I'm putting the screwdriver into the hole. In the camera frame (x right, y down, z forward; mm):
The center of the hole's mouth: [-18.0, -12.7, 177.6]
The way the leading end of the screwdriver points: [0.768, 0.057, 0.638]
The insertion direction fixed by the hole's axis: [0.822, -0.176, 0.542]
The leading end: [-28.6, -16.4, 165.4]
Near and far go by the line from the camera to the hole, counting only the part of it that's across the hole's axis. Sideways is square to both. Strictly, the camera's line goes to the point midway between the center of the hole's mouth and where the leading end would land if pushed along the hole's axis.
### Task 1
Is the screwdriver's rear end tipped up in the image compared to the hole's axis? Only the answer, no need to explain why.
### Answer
yes

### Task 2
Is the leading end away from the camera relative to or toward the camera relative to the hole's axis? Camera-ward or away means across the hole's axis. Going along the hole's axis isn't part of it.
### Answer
toward

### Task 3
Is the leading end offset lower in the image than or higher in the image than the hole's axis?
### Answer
higher

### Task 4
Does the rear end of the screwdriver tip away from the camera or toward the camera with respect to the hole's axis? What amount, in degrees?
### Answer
toward, 6°
